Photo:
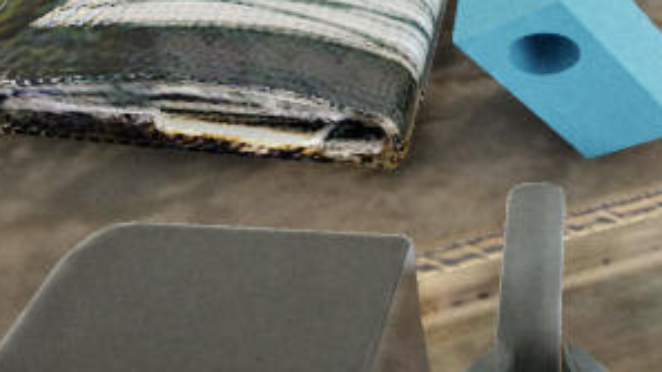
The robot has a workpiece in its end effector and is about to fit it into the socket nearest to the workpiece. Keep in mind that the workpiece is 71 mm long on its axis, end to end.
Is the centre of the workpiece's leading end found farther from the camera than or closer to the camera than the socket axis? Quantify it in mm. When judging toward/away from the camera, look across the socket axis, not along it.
6.7 mm farther
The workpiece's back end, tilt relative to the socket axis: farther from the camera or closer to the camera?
Farther
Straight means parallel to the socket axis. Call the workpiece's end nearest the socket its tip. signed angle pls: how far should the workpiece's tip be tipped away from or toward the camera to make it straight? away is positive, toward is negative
+9°
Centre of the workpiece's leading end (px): (536, 188)
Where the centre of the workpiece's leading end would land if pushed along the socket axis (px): (544, 72)
